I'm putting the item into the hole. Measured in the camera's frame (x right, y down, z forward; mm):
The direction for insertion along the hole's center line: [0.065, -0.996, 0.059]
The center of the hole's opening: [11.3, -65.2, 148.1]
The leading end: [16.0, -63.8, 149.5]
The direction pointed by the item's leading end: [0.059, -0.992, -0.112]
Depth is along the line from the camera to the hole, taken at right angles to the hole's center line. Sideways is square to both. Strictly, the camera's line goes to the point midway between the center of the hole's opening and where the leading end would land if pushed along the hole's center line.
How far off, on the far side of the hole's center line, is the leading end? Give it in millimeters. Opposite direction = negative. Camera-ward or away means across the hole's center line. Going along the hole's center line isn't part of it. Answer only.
2

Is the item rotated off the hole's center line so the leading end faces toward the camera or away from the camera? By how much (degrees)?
Toward, 10 degrees

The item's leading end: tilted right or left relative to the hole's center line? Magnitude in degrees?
0 degrees

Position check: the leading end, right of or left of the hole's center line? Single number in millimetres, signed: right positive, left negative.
5
